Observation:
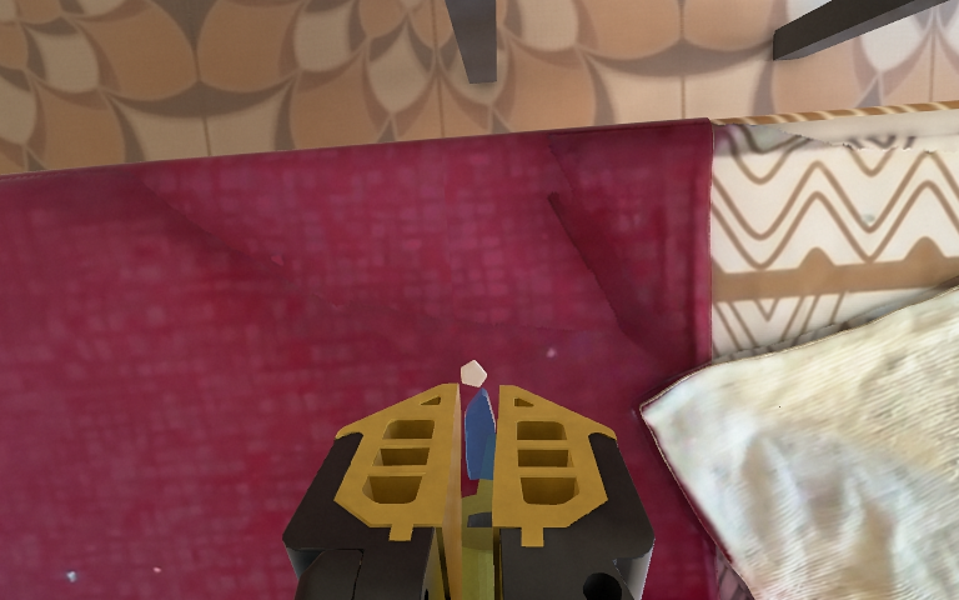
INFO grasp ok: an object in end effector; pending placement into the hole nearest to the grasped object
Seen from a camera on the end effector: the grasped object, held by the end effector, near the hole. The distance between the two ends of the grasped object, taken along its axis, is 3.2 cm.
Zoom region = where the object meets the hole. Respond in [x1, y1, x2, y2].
[360, 340, 620, 600]
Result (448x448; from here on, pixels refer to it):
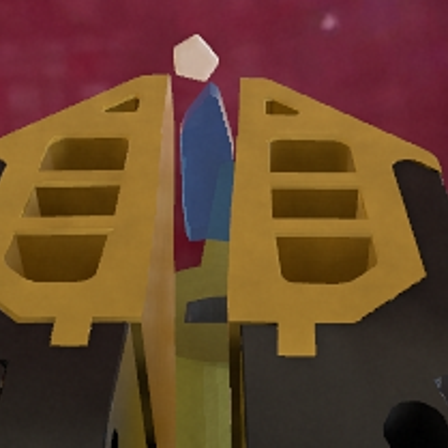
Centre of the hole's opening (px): (226, 309)
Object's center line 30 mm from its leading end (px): (206, 98)
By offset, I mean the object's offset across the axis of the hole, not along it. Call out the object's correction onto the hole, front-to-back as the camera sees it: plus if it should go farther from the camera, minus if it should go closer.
+7.1 mm
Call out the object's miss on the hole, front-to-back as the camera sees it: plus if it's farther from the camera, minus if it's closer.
-7.1 mm
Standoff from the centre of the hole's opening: 17.2 mm
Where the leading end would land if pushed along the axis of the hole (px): (213, 331)
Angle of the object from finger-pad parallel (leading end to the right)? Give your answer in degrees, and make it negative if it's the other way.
0
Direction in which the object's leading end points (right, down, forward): [0.03, 0.83, 0.55]
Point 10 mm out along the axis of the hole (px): (225, 255)
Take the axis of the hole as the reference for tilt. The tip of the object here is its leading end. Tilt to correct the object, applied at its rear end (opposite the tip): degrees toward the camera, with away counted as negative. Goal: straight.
-23°
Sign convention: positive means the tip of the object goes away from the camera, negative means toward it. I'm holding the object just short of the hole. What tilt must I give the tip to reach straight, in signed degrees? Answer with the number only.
-23
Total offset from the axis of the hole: 7.5 mm
